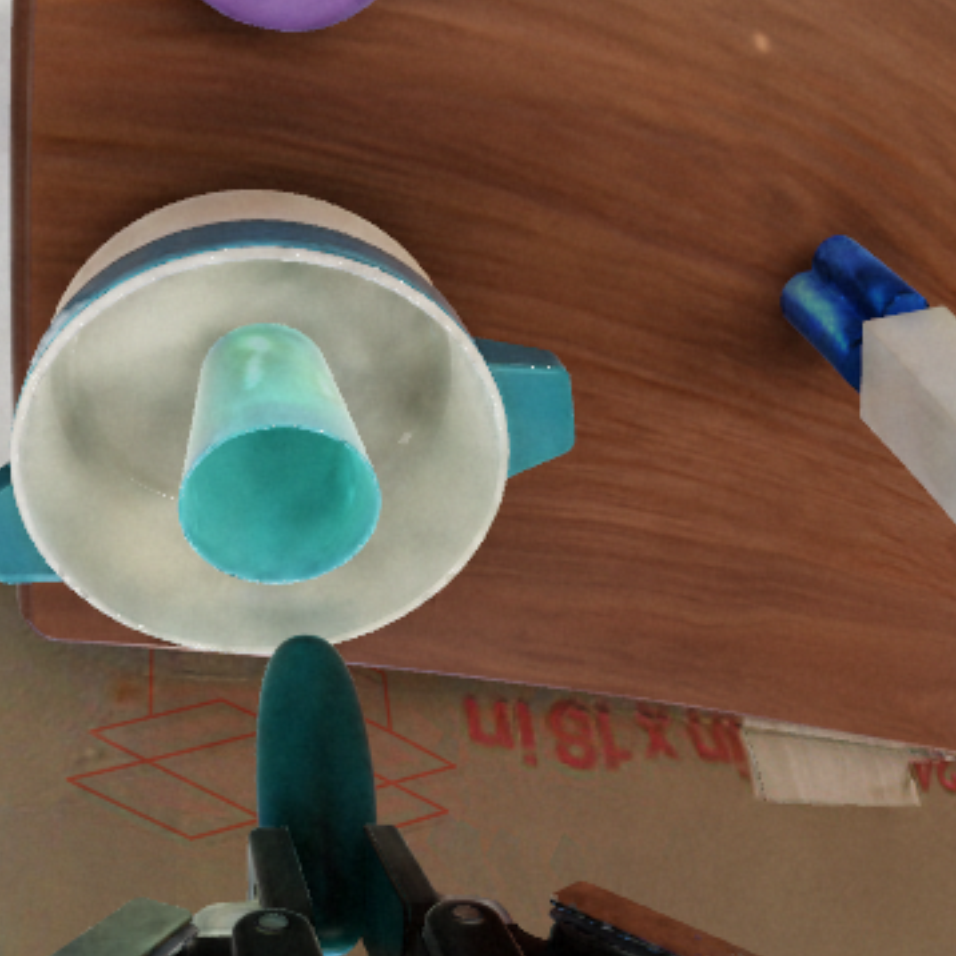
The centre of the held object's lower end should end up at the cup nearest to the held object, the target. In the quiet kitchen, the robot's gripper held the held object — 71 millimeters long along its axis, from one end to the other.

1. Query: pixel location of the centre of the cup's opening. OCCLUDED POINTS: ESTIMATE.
[280, 509]
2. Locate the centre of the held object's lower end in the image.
[303, 643]
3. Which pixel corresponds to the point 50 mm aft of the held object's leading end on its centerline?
[318, 855]
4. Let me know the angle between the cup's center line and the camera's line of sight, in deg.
38 degrees
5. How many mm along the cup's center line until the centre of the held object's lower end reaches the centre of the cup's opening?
33.5 mm
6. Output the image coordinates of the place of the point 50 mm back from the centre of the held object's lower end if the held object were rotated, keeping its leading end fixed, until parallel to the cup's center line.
[321, 835]
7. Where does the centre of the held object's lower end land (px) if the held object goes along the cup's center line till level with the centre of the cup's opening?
[292, 546]
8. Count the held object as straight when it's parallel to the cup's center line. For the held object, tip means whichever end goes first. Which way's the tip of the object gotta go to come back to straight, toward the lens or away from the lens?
Away
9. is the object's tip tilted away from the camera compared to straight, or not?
no
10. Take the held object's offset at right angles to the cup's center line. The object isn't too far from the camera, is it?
Yes, it is.
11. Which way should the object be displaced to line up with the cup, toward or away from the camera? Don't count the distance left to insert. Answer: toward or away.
toward
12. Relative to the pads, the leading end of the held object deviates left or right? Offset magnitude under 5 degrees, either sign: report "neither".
neither
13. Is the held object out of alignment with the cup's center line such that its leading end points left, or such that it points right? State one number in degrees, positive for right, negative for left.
1
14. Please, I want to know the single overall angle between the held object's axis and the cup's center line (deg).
10 degrees
